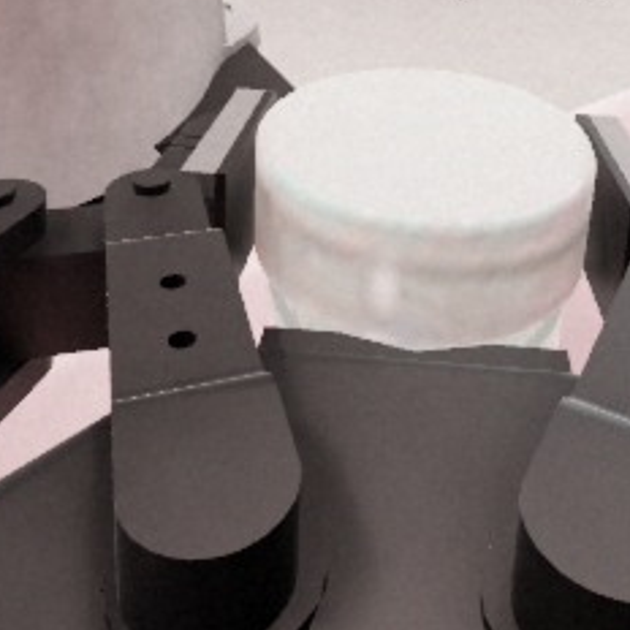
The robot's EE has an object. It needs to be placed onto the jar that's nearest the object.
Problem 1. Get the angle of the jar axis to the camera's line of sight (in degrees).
48

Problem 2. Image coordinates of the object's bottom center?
[418, 235]

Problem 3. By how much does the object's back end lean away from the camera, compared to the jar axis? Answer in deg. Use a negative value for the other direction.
7

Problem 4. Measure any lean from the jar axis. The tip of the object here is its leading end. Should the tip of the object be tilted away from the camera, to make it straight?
Yes

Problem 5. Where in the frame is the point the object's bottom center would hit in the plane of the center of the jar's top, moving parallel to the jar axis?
[416, 260]

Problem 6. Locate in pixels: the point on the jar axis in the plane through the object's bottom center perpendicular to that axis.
[418, 238]

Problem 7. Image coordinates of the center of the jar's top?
[416, 263]

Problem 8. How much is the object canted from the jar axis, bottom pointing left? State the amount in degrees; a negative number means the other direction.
1

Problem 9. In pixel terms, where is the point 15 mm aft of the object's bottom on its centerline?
[424, 156]

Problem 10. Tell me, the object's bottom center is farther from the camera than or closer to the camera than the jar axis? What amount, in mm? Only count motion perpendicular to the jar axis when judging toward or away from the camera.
1 mm farther

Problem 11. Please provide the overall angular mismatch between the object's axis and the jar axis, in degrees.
7
